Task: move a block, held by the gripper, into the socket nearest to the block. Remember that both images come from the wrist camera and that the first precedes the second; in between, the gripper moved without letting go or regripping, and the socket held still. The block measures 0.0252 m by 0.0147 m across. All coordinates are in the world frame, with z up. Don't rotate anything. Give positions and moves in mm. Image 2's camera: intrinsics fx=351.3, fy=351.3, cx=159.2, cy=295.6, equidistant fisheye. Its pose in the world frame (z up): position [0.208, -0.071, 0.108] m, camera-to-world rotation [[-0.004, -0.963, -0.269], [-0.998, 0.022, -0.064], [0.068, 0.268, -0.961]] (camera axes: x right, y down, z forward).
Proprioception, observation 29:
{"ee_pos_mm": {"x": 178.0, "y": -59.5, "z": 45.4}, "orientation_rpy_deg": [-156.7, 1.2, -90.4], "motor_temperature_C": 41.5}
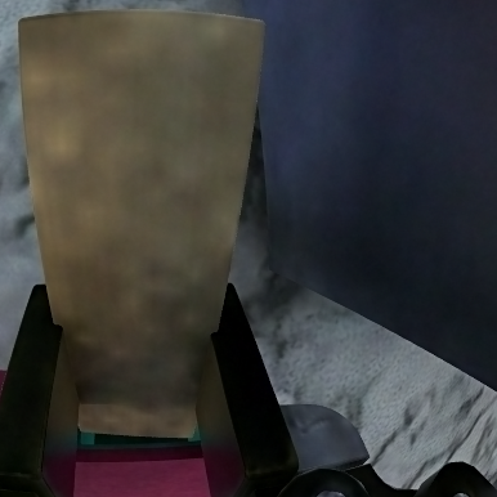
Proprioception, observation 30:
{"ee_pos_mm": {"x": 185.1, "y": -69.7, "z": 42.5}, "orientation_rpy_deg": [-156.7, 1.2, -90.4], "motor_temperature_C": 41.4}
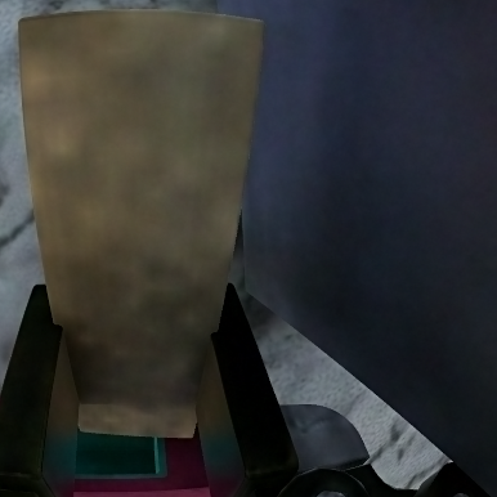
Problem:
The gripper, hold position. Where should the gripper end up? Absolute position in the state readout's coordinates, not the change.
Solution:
{"x": 185.1, "y": -69.7, "z": 42.5}
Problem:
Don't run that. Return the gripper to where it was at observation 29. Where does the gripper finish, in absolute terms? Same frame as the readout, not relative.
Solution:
{"x": 178.0, "y": -59.5, "z": 45.4}
